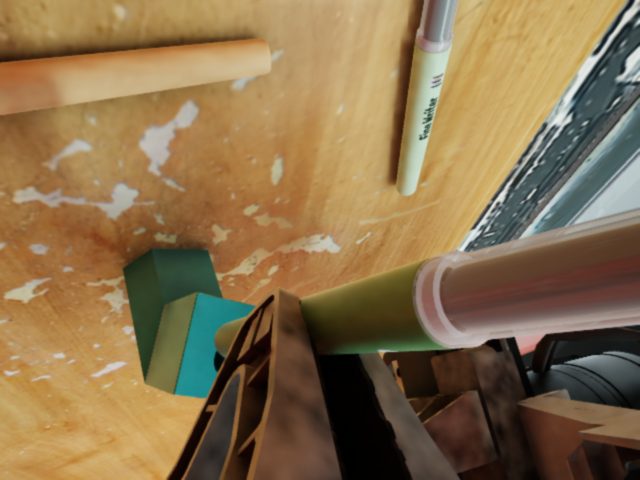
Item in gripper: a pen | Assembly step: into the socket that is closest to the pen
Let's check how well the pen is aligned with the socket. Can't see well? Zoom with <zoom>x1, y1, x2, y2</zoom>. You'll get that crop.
<zoom>170, 260, 310, 400</zoom>
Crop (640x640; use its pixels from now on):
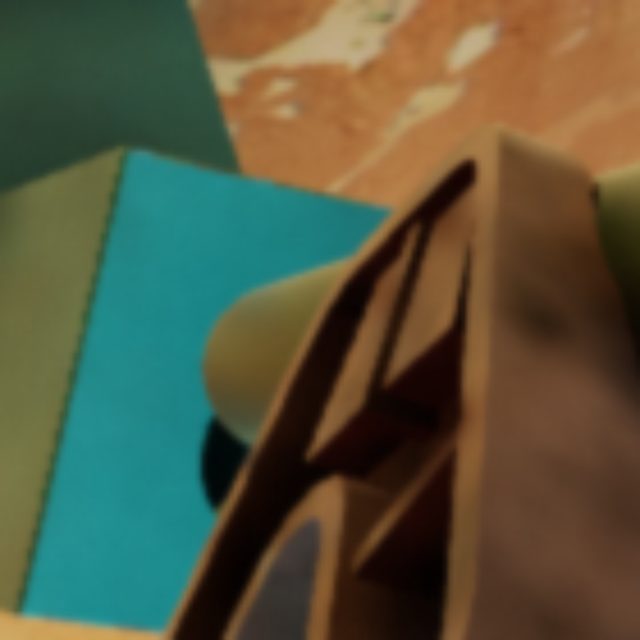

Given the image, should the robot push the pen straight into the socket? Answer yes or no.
No. Swing the pen's tail end 3° toward the bottom of the picture, pivoting on its leading end. Move the pen 5 mm toward the bottom of the picture and 6 mm away from the viewer. Then slide it straight in.

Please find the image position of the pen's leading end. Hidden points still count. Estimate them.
[274, 367]

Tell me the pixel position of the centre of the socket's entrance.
[287, 458]

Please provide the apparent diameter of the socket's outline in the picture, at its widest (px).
186 px

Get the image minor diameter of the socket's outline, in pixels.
168 px

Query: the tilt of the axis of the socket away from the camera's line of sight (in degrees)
19°

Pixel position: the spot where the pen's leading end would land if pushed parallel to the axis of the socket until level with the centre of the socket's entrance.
[198, 371]

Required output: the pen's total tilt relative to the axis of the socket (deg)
3°
